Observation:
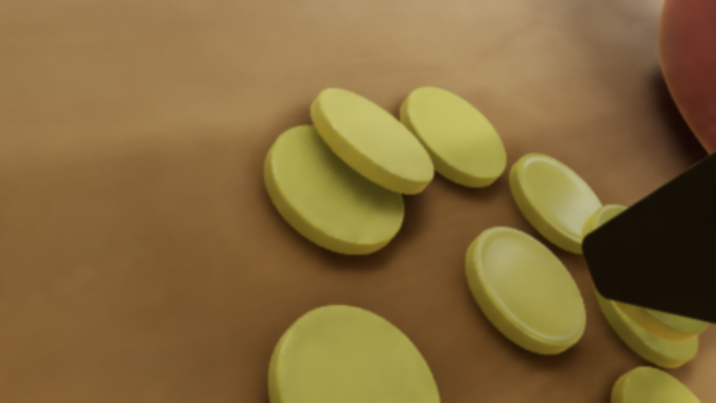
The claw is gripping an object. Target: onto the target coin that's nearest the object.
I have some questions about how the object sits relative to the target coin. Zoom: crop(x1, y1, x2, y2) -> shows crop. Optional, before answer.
crop(336, 23, 716, 403)
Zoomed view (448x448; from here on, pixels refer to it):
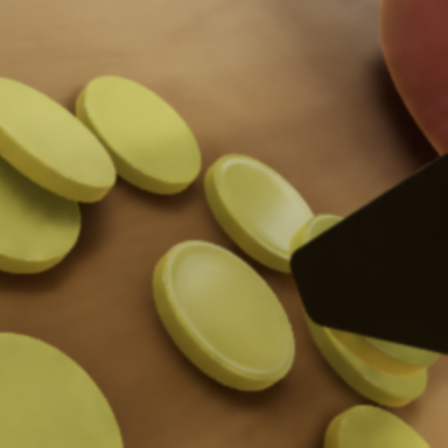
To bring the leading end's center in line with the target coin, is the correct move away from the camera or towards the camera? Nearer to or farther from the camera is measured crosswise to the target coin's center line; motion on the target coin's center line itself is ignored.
Towards
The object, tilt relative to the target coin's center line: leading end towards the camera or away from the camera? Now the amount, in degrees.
0 deg
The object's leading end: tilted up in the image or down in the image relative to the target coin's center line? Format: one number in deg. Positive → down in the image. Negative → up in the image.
0
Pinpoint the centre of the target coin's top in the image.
(231, 306)
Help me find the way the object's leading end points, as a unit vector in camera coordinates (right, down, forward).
[-0.49, 0.60, 0.63]
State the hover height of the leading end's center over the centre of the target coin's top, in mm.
16.5 mm
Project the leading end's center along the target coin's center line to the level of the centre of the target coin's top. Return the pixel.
(285, 348)
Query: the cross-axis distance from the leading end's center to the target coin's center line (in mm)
11.9 mm
